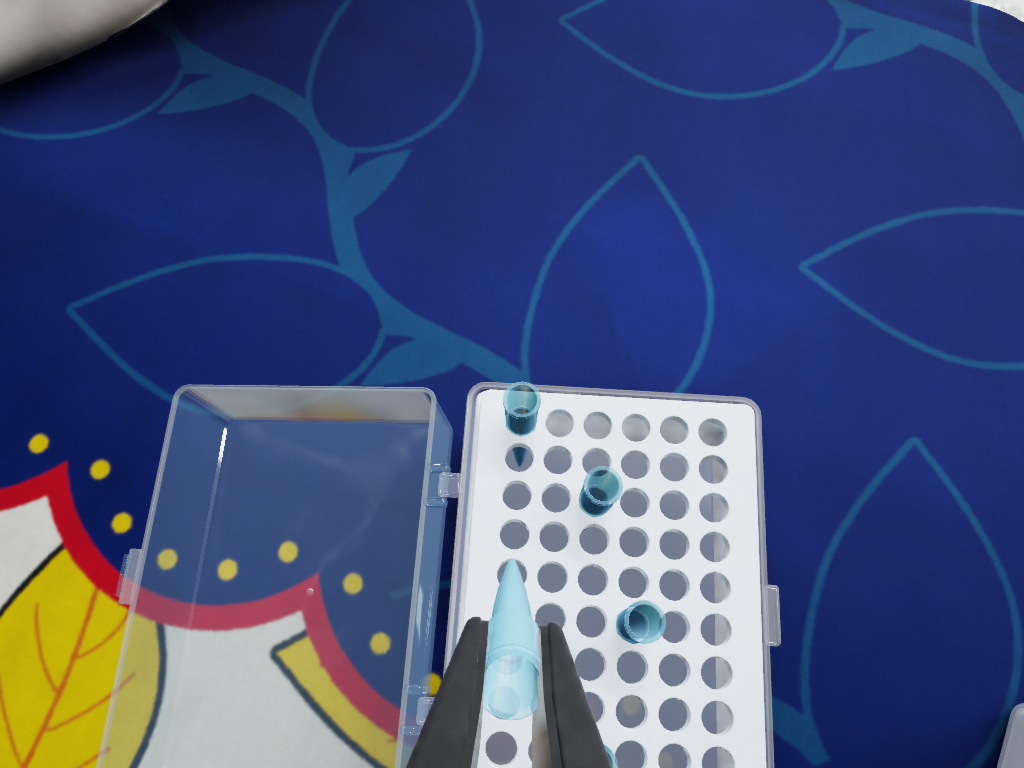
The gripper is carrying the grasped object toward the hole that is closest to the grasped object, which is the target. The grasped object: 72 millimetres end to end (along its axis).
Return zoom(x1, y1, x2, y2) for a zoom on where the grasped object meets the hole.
zoom(430, 500, 560, 630)
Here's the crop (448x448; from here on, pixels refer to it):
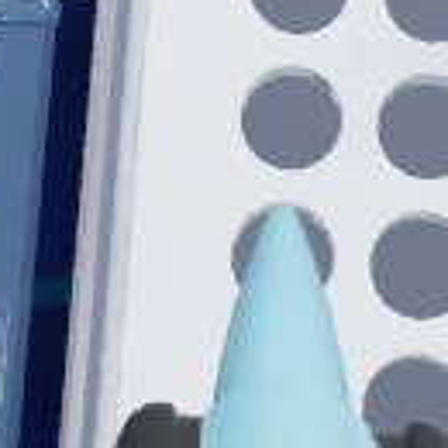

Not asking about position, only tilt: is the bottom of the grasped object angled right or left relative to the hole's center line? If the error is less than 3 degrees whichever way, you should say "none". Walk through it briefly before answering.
Bottom at [281, 211]
30 mm back along its center line: [281, 339]
If it were straight, that would be at [278, 153]
The difference has a component of 2.5 px right
At about 18.55 px/mm, that's 2.5 / 18.55 = 0.1 mm
Its back end leans asin(0.1 / 30) = 0° that way
Answer: none

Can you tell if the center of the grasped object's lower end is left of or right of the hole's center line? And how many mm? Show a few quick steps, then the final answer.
Bottom at [281, 211], hole at [281, 257]
Gap along the axis ≈ 32.6 mm
Pushed straight in, it lands at [284, 256]
Its miss has a component of 2.5 px right
Scale that way ≈ 13.18 px/mm
Offset = 2.5 / 13.18 = 0.2 mm
Answer: 0.2 mm right

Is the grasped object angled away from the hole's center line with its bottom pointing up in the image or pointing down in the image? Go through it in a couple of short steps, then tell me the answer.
Bottom at [281, 211]
30 mm back along its center line: [281, 339]
If it were straight, that would be at [278, 153]
The difference has a component of 182.9 px down in the image
At about 18.98 px/mm, that's 182.9 / 18.98 = 9.6 mm
Its back end leans asin(9.6 / 30) = 19° that way, so its bottom points up in the image
Answer: up
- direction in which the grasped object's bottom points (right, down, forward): [0.00, 0.00, 1.00]
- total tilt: 19 degrees
